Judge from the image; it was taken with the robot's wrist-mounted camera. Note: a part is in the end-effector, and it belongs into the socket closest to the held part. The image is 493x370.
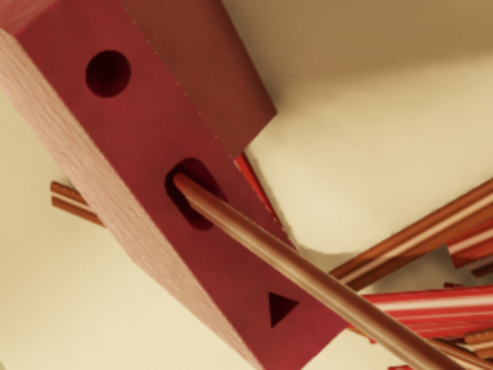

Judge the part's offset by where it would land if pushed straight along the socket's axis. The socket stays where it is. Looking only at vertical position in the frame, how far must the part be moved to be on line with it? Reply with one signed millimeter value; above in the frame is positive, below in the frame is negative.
-3.0 mm
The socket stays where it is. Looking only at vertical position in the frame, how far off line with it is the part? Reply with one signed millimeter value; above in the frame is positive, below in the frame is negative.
+3.0 mm
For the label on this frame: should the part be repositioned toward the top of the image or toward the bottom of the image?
Bottom
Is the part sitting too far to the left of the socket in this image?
Yes
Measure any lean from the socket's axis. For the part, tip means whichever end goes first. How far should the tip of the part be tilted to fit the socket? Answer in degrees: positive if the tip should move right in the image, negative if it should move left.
-5°
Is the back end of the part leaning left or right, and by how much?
Left, 5°
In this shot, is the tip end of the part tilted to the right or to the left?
It's tilted to the right.
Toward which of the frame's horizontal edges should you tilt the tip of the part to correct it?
Toward the top edge
